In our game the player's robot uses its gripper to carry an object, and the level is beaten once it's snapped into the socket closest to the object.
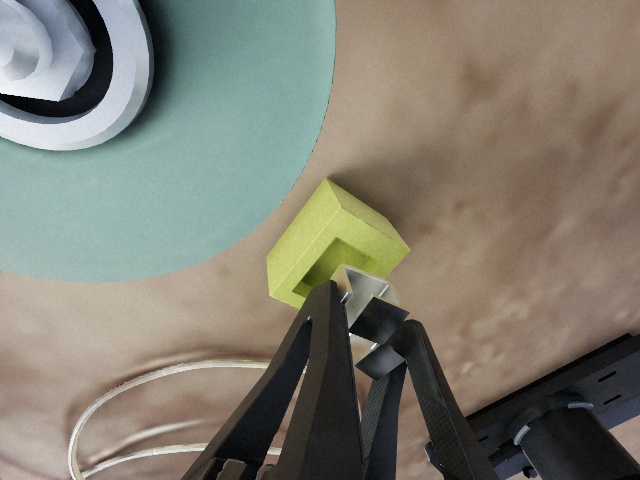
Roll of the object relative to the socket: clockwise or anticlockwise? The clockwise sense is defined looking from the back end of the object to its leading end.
anticlockwise

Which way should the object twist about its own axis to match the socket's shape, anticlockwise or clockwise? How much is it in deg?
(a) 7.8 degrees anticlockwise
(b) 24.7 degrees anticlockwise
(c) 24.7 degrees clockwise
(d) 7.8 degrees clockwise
d

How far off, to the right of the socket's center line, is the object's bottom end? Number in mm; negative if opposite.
0

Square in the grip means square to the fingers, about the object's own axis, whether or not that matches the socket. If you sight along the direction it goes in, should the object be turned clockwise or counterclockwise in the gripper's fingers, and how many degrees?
Clockwise, 6.9 degrees

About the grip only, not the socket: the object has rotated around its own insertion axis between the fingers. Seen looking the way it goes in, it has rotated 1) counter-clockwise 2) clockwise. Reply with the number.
1

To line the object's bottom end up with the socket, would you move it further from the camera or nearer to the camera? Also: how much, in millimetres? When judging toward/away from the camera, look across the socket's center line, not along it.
1 mm further

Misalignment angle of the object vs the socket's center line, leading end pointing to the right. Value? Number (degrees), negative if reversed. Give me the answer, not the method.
2.2
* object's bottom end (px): (344, 300)
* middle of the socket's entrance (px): (336, 277)
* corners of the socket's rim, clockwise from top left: (336, 236), (382, 263), (337, 313), (291, 291)
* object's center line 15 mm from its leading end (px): (353, 327)
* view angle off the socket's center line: 38.7 degrees
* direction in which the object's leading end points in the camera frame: [-0.14, -0.52, 0.84]
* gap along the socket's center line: 17 mm
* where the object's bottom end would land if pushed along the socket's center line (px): (336, 276)
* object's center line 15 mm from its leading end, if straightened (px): (354, 326)
